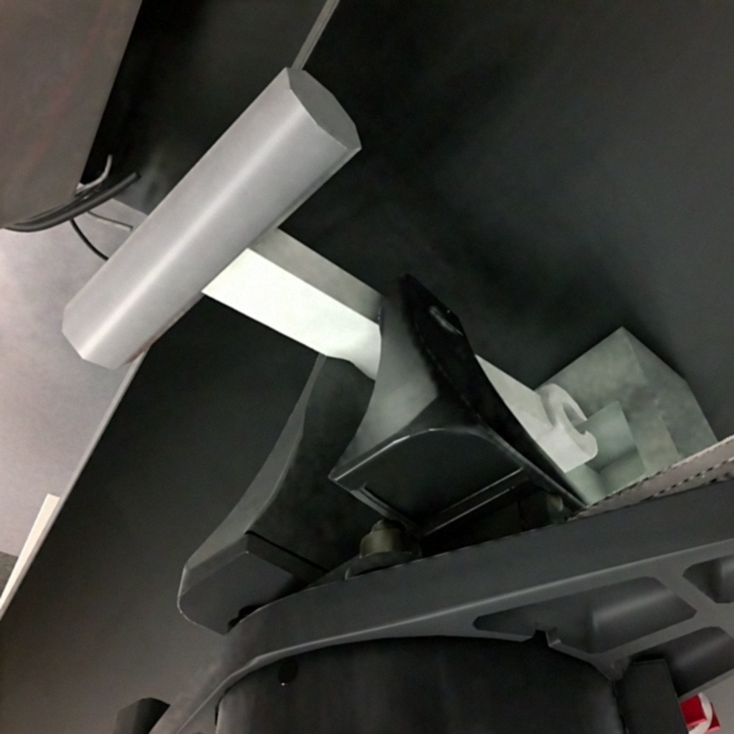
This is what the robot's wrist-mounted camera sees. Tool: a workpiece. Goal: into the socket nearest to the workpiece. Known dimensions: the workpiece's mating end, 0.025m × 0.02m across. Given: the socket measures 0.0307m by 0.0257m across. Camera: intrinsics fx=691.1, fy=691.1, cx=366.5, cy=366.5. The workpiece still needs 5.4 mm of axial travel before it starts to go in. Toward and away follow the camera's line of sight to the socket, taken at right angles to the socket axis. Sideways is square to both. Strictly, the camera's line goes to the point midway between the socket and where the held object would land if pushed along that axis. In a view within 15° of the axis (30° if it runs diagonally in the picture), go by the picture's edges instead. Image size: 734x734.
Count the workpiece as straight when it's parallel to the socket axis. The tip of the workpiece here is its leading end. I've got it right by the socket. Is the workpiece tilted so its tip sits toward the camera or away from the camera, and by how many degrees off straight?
Tip away from the camera, 16°
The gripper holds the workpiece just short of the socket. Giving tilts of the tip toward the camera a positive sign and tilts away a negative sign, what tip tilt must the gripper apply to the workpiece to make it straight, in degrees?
+16°
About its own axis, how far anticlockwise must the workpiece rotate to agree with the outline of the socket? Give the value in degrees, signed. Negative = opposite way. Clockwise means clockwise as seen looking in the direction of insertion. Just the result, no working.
1
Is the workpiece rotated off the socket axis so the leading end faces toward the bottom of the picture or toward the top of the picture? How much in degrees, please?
Up, 3°
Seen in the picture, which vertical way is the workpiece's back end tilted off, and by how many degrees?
Down, 3°
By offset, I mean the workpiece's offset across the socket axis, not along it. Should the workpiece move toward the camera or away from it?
toward
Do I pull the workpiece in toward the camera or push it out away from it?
Pull it in toward the camera, 8 mm.
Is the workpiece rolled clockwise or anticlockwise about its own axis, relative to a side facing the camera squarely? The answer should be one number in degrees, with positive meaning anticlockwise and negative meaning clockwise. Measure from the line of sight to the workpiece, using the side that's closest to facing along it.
-34
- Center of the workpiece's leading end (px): [565, 445]
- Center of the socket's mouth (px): [596, 455]
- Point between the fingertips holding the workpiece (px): [393, 336]
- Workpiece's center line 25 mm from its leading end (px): [524, 421]
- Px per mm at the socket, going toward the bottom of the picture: 3.2
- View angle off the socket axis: 46°
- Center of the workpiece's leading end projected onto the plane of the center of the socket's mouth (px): [576, 452]
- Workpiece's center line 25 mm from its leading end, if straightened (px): [512, 407]
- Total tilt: 17°
